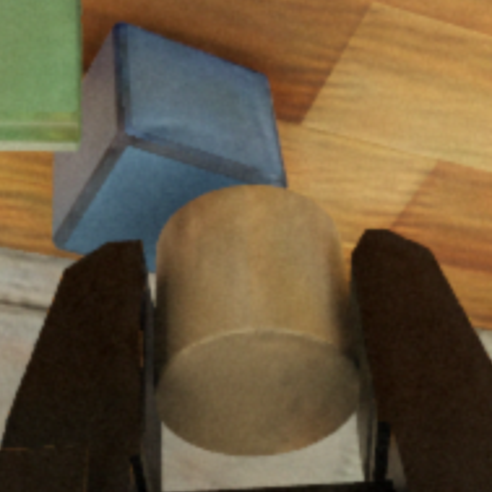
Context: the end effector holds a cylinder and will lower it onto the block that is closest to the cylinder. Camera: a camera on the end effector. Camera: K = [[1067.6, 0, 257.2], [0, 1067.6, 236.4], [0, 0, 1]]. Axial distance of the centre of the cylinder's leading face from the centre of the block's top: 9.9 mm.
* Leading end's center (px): (249, 251)
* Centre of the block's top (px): (169, 219)
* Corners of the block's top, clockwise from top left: (120, 134), (291, 186), (210, 291), (50, 251)
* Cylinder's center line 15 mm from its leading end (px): (253, 323)
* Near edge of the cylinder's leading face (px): (244, 182)
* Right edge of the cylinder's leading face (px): (342, 245)
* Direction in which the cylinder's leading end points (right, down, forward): [-0.05, -0.70, 0.71]
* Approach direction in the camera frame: [-0.12, -0.75, 0.65]
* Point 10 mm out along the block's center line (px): (173, 266)
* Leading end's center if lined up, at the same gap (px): (173, 265)
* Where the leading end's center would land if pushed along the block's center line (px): (242, 205)
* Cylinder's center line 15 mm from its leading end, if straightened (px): (260, 328)
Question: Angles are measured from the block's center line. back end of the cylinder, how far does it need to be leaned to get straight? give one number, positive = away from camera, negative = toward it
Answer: +5°
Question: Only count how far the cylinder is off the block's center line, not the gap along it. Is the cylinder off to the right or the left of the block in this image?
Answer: The right
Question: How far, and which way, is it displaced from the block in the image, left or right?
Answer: 12.2 mm right
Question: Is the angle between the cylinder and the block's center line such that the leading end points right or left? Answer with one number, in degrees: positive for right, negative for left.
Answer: 4
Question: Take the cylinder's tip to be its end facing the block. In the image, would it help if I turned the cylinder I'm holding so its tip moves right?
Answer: No
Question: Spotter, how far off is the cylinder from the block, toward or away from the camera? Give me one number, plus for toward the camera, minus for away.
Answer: +1.4 mm
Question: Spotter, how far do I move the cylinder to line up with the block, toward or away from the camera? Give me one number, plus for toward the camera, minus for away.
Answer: -1.4 mm
